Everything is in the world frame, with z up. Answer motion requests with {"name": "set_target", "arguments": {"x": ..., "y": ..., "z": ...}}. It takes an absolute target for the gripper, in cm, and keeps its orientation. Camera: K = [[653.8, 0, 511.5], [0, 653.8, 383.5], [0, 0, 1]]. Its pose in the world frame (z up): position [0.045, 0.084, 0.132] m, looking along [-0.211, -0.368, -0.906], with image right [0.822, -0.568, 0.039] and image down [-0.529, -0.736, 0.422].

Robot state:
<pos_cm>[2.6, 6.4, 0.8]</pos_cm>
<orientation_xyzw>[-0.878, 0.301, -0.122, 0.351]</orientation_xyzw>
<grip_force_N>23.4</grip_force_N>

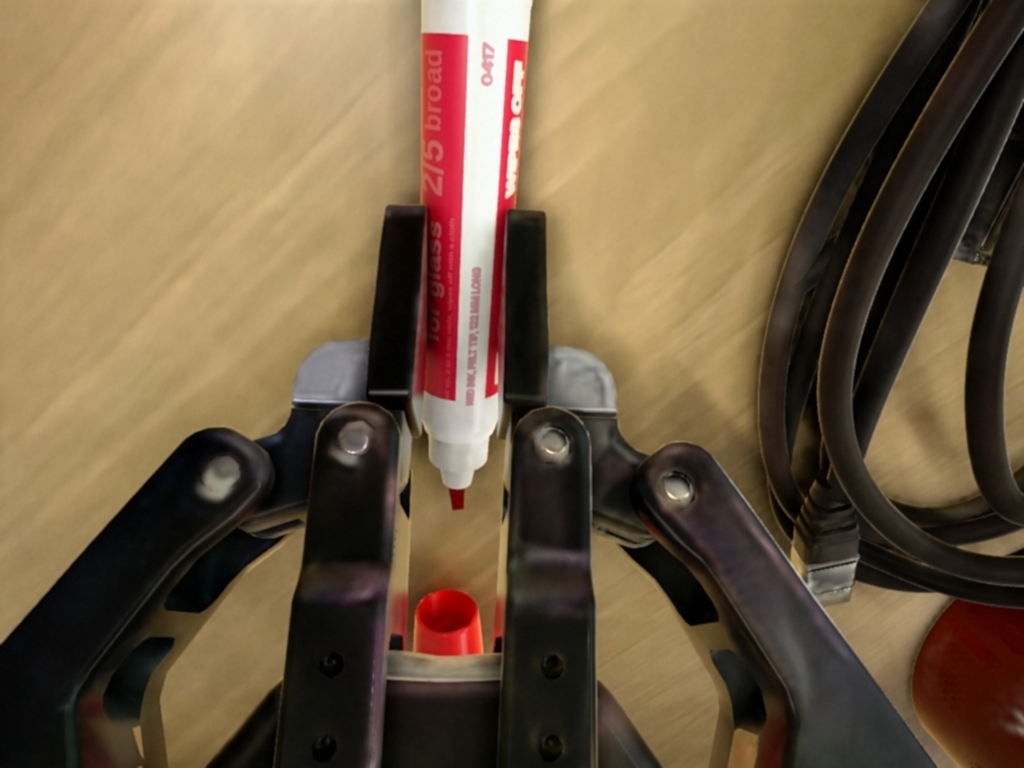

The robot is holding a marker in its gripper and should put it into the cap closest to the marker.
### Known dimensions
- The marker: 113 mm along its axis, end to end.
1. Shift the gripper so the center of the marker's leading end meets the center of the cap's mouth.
{"name": "set_target", "arguments": {"x": 0.6, "y": 4.1, "z": 0.9}}

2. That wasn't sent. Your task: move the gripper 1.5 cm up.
{"name": "set_target", "arguments": {"x": 2.6, "y": 6.4, "z": 2.3}}
